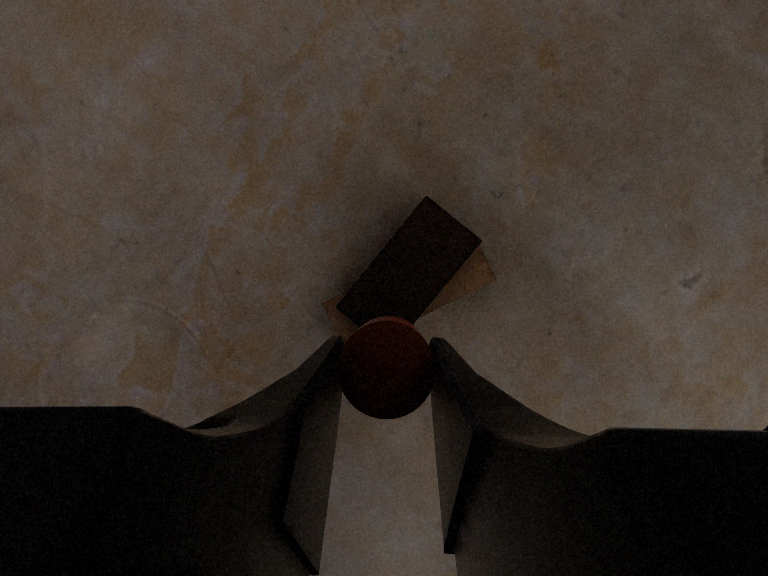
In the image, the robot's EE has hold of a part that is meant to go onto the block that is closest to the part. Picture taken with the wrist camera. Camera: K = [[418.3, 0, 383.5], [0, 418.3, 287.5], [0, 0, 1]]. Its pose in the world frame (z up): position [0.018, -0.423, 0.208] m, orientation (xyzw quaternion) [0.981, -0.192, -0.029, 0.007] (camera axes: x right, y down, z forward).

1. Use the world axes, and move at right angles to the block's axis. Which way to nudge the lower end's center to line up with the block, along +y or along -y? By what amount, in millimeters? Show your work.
Move right ≈ 7.4 mm, along [0.93, -0.38, 0.00]
Move toward the bottom of the picture ≈ -30.4 mm, along [-0.38, -0.93, 0.00]
y: 7.4 × -0.38 + -30.4 × -0.93 = 25.5 mm
=> +y, 25.5 mm
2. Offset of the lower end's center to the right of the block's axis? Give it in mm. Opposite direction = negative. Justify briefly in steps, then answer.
Lower end at (388,355), block at (408,274)
Gap along the axis ≈ 19.4 mm
Pushed straight on, it lands at (390,347)
Its miss has a component of 17.7 px left
Scale that way ≈ 2.4 px/mm
Offset = 17.7 / 2.4 = 7.4 mm
=> -7.4
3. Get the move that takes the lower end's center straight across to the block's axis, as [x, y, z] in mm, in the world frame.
[18.3, 25.4, 0.0]
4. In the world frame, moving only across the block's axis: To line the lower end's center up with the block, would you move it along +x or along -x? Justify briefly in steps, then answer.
Move right ≈ 7.4 mm, along [0.93, -0.38, 0.00]
Move toward the bottom of the picture ≈ -30.4 mm, along [-0.38, -0.93, 0.00]
x: 7.4 × 0.93 + -30.4 × -0.38 = 18.4 mm
=> +x
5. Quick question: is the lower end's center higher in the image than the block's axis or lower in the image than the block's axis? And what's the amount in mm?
lower, 30.4 mm
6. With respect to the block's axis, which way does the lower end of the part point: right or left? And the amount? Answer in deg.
left, 1°
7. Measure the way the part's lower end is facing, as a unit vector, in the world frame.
[-0.04, -0.03, -1.00]
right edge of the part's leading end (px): (428,356)
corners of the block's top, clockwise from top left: (426,194), (483,240), (389,353), (334,307)
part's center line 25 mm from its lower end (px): (386,367)
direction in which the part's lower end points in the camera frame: [0.03, 0.01, 1.00]
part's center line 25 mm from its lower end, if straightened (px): (384,371)
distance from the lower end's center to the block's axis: 31.3 mm
